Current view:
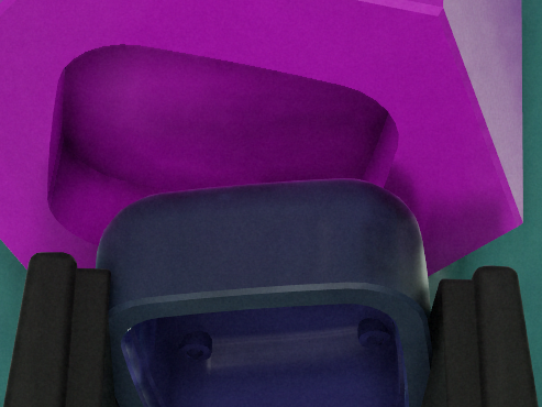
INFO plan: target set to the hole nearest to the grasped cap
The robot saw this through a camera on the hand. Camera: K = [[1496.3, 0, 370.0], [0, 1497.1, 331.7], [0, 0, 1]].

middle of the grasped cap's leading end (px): (272,254)
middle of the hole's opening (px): (216,173)
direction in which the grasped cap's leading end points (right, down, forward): [-0.03, -0.84, 0.54]
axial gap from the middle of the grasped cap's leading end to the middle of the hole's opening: 3 mm
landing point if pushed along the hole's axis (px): (274,231)
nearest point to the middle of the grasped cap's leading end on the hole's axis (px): (213,197)
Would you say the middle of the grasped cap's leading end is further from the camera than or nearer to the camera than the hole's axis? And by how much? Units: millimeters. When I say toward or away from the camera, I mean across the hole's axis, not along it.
8 mm further
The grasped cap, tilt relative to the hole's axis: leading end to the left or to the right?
left
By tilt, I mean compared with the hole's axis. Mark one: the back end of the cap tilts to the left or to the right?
right
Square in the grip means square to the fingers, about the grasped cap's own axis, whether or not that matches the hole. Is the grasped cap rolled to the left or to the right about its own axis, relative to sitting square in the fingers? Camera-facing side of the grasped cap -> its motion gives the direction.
left
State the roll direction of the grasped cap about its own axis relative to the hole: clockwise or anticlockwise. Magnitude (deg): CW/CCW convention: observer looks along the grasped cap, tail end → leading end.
18.3° anticlockwise
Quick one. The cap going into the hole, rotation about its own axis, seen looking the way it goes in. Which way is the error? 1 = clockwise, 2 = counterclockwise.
2
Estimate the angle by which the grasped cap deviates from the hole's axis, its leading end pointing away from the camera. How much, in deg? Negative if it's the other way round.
1.1
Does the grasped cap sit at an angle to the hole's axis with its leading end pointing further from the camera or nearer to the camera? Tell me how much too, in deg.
1.1° further
